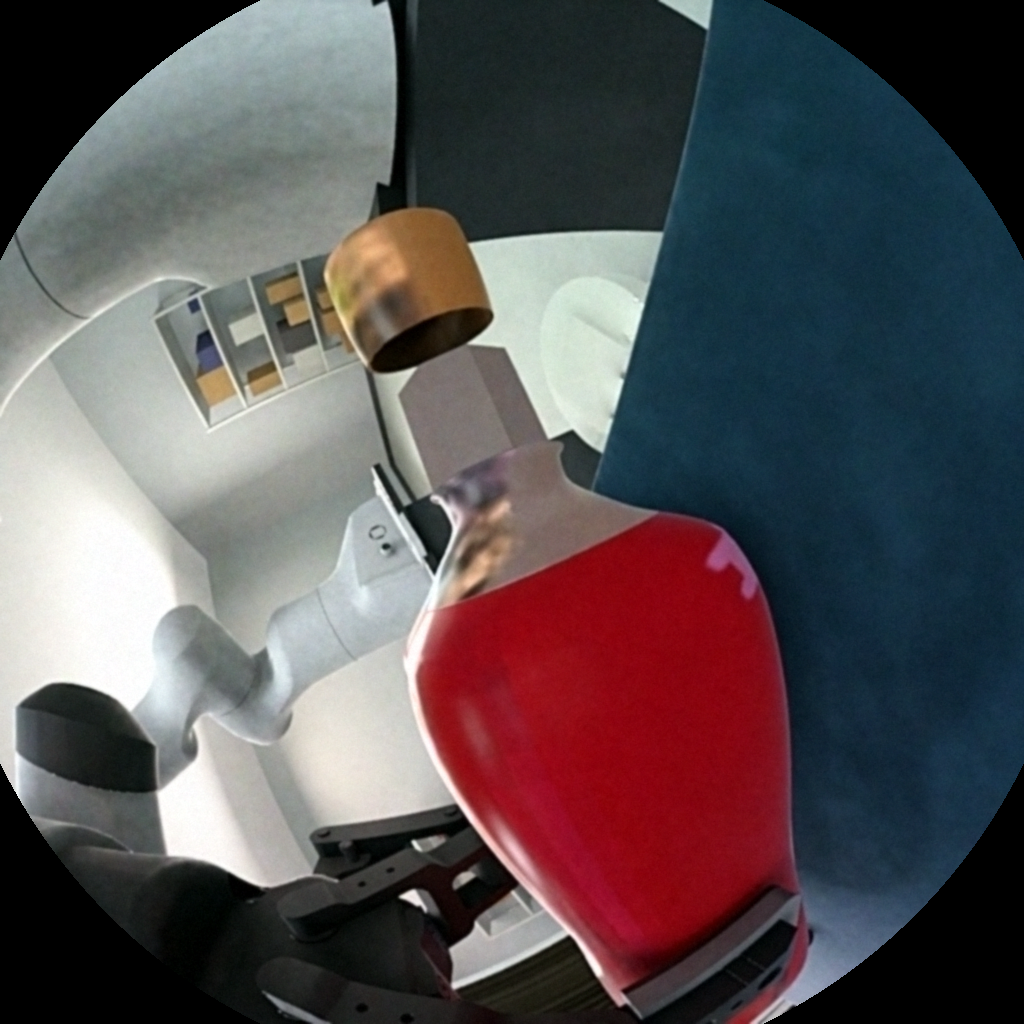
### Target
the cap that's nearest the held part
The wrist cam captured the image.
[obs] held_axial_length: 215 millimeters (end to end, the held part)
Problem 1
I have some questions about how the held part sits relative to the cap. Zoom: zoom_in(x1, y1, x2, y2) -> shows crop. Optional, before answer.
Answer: zoom_in(220, 140, 820, 740)
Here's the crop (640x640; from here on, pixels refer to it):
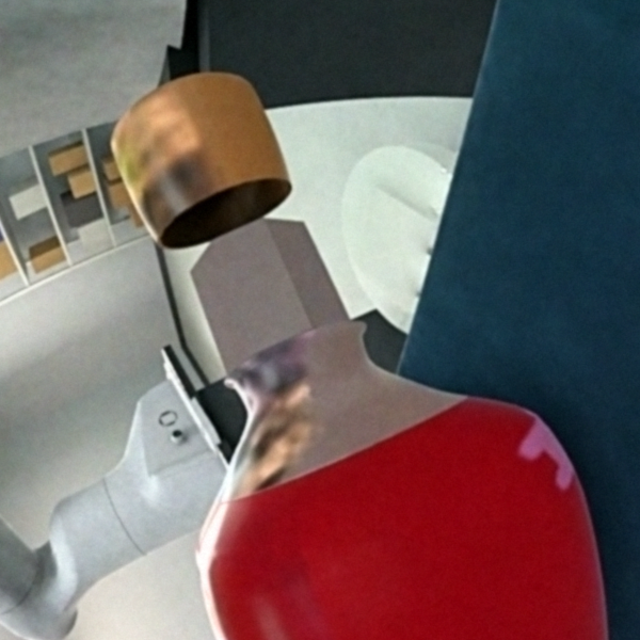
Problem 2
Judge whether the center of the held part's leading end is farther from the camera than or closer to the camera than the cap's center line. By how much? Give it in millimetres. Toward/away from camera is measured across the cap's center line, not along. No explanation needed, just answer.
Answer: 3.5 mm farther
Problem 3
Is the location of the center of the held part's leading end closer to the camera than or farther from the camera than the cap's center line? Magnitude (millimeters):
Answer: 3.5 mm farther
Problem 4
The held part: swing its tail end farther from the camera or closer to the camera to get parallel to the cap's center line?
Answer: Farther
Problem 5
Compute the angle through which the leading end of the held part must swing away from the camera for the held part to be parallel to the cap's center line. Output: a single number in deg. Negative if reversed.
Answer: -15.5
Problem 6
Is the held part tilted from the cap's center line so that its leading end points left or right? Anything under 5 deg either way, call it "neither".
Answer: neither
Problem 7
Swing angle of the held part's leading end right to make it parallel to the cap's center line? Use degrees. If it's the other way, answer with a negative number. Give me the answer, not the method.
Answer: -1.1
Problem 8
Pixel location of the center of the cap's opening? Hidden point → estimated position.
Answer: (225, 216)
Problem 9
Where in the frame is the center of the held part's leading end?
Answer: (251, 255)
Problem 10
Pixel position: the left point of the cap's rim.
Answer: (162, 245)
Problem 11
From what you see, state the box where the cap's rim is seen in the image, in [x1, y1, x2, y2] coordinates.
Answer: [160, 180, 288, 248]
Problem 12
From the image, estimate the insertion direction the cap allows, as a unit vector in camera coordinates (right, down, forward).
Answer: [-0.40, -0.90, -0.16]
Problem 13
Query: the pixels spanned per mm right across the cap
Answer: 5.3
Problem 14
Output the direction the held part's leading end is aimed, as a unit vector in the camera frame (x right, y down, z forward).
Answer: [-0.39, -0.92, 0.11]
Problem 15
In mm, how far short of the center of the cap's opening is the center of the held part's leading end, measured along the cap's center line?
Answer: 8.6 mm
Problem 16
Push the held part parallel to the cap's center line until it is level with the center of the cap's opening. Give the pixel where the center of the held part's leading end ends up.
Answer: (234, 217)
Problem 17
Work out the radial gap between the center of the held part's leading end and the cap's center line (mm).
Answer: 3.8
